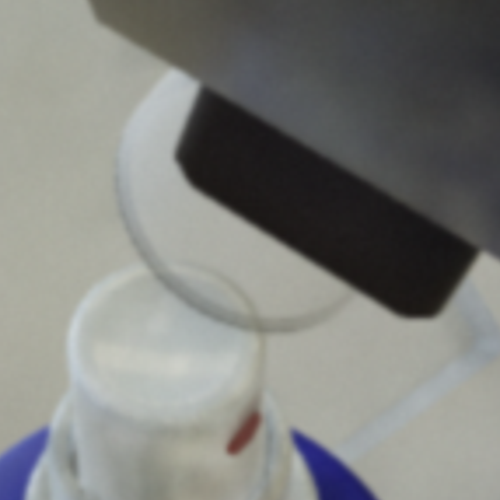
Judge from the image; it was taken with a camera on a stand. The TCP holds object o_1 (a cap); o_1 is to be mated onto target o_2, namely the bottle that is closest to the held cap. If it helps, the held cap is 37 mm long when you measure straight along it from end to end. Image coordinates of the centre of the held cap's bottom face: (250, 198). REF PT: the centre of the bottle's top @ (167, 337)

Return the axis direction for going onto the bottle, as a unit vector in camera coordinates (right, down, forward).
[0.00, 0.58, 0.82]
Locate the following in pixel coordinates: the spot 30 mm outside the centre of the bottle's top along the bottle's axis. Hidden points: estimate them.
(169, 115)
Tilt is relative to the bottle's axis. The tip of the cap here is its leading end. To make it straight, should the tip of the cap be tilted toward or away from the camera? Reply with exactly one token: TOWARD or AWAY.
TOWARD
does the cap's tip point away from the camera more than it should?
yes
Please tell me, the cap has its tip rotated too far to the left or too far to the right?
Too far to the left.
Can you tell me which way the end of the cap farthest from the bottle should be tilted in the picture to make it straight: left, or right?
Left
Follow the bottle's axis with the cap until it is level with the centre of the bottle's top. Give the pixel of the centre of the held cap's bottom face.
(247, 262)
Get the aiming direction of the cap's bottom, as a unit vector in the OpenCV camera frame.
[-0.36, 0.42, 0.84]
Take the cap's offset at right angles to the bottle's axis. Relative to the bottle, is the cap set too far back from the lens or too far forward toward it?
Too far back from the lens, 7.6 mm.
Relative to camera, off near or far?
Far
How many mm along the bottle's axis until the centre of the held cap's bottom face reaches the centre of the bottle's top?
9.3 mm
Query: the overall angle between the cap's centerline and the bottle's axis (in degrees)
22.5
